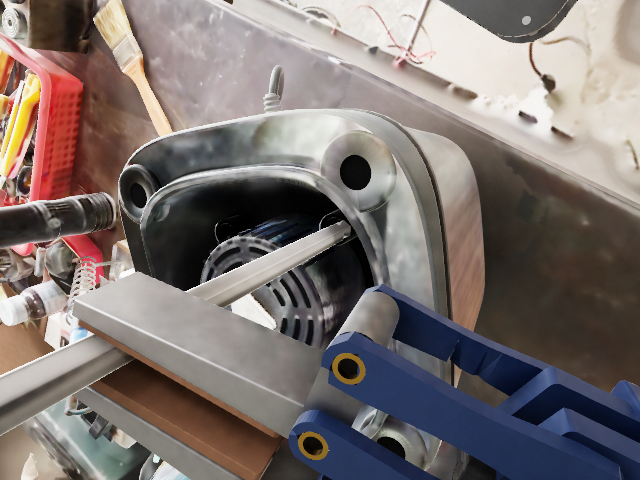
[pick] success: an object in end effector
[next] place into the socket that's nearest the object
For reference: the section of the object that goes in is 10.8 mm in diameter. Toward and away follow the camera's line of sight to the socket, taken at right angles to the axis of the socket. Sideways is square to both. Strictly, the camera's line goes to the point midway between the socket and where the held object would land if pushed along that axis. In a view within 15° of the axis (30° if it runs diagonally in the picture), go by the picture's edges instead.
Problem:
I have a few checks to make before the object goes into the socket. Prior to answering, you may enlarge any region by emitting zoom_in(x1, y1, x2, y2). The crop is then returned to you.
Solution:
zoom_in(310, 160, 410, 260)
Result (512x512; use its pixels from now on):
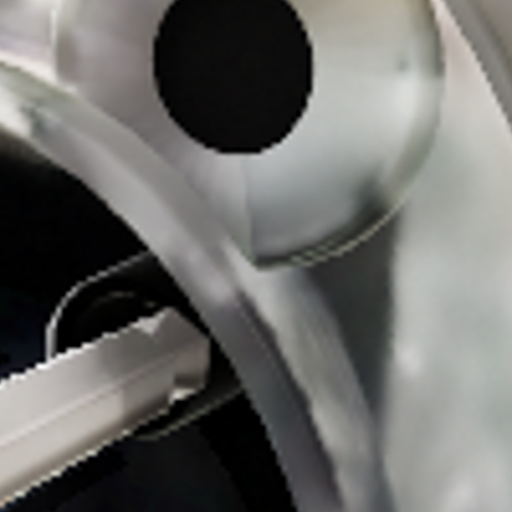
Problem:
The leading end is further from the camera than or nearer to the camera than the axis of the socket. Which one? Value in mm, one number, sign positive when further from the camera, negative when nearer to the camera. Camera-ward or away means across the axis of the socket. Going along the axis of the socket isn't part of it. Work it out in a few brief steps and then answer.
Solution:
Leading end at (179, 350), socket at (122, 358)
Gap along the axis ≈ 1.7 mm
Pushed straight in, it lands at (185, 347)
Its miss has a component of 61.3 px nearer to the camera
Scale that way ≈ 7.56 px/mm
Offset = 61.3 / 7.56 = 8.1 mm
Answer: -8.1
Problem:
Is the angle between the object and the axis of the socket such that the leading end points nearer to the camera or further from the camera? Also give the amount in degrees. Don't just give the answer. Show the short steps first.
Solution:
Leading end at (179, 350)
30 mm back along its center line: (81, 399)
If it were straight, that would be at (51, 417)
The difference has a component of 33.8 px nearer to the camera
At about 8.26 px/mm, that's 33.8 / 8.26 = 4.1 mm
Its back end leans asin(4.1 / 30) = 8° that way, so its leading end points further from the camera
Answer: 8° further
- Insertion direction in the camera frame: [0.48, -0.25, 0.84]
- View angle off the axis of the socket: 31°
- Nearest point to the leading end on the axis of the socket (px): (115, 362)
